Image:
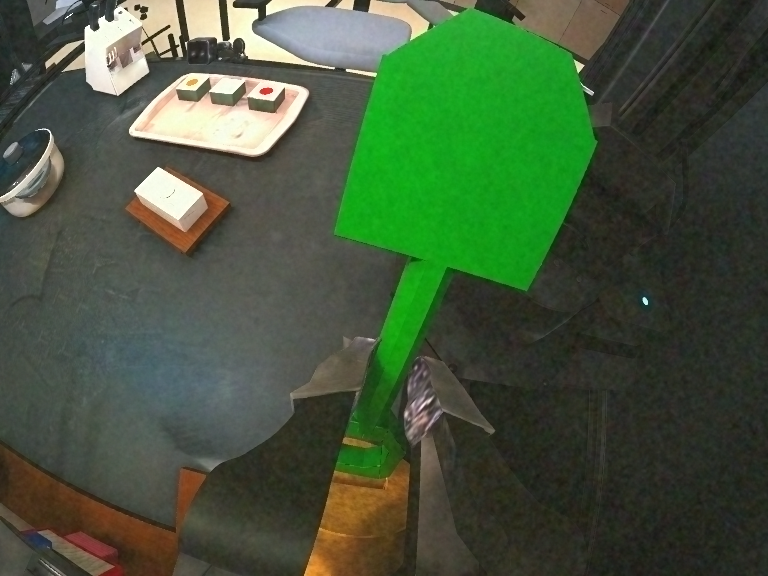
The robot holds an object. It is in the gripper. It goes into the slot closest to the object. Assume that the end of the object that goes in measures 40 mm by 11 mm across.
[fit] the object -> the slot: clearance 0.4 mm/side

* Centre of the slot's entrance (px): [348, 477]
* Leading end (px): [346, 463]
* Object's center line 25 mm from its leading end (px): [358, 437]
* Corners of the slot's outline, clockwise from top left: [309, 464], [387, 476], [389, 490], [306, 477]
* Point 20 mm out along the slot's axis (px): [355, 446]
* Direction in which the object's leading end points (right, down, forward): [-0.27, 0.82, 0.51]
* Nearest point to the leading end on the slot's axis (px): [352, 458]
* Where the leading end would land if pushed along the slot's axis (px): [342, 482]
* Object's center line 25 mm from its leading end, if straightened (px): [356, 419]
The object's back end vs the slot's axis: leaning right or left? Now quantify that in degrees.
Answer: 6° right
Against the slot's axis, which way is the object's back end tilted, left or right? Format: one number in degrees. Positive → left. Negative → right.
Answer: -6
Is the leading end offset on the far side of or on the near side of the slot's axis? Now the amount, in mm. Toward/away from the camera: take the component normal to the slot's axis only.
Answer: 5 mm to the near side
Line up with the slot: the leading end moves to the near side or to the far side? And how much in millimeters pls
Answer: 5 mm to the far side
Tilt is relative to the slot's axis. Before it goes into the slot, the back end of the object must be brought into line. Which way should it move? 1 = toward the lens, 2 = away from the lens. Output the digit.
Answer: 2
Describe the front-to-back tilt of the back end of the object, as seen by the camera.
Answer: Leaning toward the camera
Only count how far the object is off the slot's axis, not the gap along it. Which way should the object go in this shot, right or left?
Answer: It should go right.
